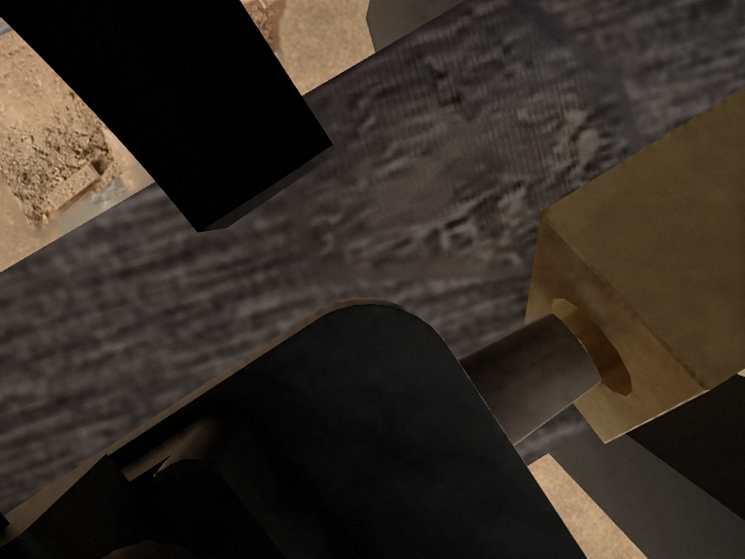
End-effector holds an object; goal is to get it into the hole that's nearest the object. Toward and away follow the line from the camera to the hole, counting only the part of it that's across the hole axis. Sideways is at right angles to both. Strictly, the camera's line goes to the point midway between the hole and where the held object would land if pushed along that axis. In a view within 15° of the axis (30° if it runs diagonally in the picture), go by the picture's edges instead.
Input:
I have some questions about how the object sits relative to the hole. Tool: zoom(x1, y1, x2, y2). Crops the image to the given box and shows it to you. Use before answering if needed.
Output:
zoom(430, 140, 700, 410)
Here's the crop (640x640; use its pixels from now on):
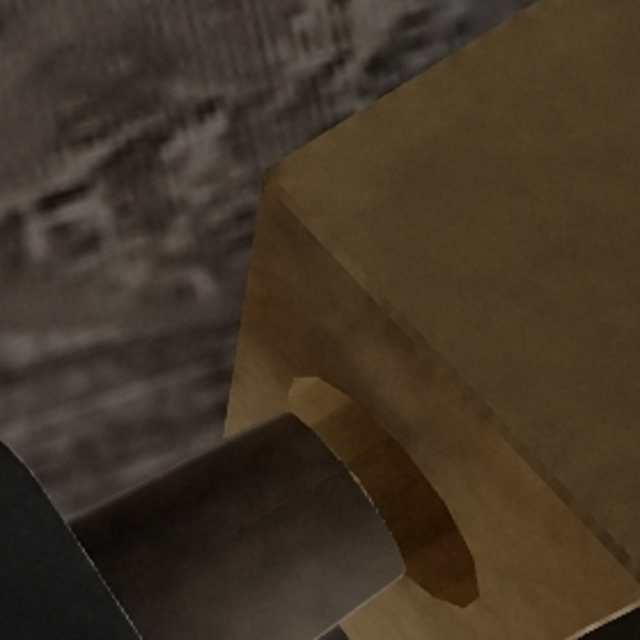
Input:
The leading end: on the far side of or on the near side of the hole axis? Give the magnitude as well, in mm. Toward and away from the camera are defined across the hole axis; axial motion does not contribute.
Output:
7.5 mm to the near side
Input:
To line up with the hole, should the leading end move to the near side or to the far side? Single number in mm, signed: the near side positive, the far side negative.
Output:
-7.5
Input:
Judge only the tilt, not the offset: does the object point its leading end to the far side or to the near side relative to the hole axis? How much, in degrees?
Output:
6° to the near side
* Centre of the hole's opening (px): [376, 489]
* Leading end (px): [358, 479]
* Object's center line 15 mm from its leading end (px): [219, 565]
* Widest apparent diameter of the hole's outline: 286 px
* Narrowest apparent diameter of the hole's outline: 84 px
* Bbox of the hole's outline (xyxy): [288, 376, 479, 607]
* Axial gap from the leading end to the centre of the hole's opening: 3.1 mm
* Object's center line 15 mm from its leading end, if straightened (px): [222, 565]
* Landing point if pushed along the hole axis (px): [387, 462]
